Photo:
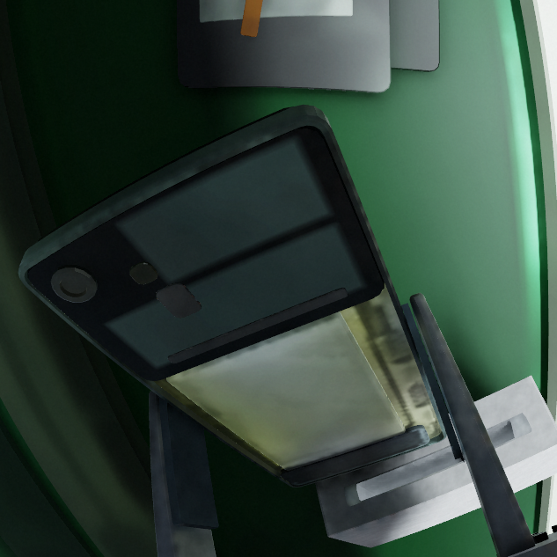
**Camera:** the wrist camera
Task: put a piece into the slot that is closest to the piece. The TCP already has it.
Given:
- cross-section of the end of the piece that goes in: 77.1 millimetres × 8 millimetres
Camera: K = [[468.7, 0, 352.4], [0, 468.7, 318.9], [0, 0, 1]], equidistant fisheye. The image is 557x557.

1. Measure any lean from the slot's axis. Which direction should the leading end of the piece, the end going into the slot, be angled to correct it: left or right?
right
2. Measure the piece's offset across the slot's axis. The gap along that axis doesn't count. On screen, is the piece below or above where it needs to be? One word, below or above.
above
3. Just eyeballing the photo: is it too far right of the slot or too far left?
It's too far left.
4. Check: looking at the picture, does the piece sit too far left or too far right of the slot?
Too far left
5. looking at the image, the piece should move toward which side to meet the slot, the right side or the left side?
the right side
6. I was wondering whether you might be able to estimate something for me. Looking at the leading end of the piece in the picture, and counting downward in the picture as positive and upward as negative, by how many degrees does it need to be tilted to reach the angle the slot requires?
-2°
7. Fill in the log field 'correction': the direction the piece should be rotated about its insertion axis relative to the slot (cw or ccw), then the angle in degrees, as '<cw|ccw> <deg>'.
ccw 2
